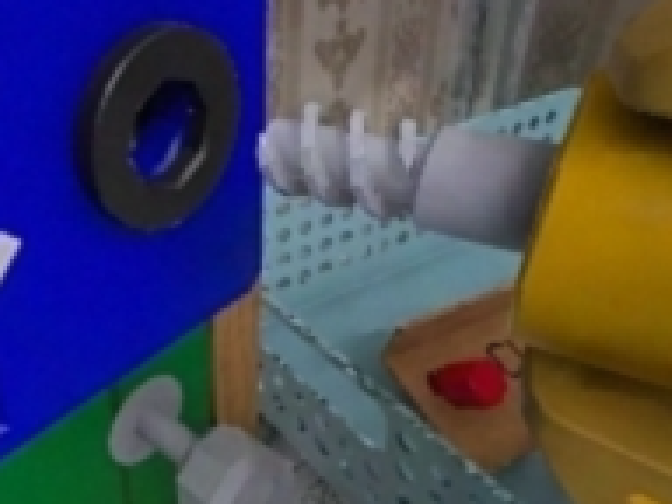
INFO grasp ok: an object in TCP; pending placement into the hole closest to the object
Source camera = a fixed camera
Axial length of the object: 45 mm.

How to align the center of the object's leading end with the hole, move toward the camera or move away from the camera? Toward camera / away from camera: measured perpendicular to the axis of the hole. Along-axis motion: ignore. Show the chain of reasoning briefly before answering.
Leading end at (270, 143), hole at (173, 134)
Gap along the axis ≈ 9.3 mm
Pushed straight in, it lands at (208, 124)
Its miss has a component of 30.2 px away from the camera
Scale that way ≈ 5.51 px/mm
Offset = 30.2 / 5.51 = 5.5 mm
Final answer: Toward

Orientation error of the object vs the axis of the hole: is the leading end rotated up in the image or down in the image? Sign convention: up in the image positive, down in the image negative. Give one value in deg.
-5

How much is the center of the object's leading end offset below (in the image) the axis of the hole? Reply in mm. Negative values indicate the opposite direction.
-2.3

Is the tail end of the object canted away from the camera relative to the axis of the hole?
Yes

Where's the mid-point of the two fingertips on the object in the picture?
(569, 234)

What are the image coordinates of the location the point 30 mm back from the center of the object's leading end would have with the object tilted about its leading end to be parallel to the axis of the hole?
(556, 232)
